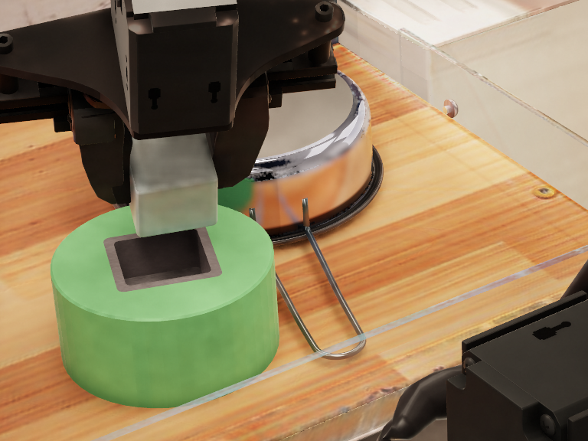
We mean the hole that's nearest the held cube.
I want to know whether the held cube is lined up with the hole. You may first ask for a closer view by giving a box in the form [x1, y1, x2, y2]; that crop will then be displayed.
[90, 90, 360, 360]
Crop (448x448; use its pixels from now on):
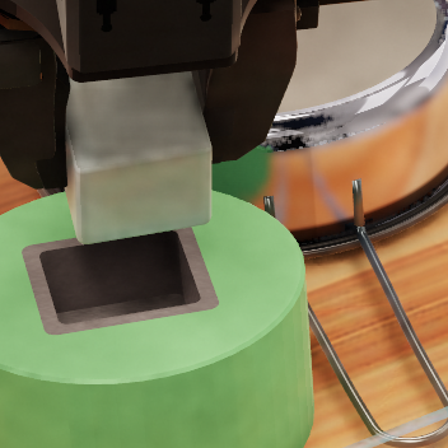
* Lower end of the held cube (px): [132, 184]
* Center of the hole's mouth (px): [119, 276]
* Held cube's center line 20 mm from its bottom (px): [131, 117]
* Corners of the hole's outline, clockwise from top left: [37, 251], [176, 229], [202, 301], [59, 325]
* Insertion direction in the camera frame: [0.05, 0.85, 0.52]
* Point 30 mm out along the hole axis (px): [105, 136]
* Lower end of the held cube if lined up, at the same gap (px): [111, 198]
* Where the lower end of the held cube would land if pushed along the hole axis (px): [139, 262]
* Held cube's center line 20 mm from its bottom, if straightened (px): [123, 89]

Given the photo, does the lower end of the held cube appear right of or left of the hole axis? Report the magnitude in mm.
Right, 4 mm

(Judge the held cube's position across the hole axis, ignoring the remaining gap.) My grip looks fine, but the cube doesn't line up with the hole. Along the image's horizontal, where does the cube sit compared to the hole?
To the right of it.

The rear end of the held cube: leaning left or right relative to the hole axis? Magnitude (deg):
Right, 3.0°

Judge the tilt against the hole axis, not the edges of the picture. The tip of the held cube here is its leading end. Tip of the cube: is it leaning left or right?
Left.

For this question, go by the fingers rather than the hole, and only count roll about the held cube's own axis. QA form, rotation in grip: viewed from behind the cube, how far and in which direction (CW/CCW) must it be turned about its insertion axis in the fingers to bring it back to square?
3.5° CW

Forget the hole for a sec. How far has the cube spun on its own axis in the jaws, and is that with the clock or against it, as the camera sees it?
3.5 degrees against the clock

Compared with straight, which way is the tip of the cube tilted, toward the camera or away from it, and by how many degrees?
Away from the camera, 22.3°

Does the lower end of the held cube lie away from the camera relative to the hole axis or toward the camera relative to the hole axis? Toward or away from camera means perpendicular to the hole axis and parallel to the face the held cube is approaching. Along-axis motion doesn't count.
Away
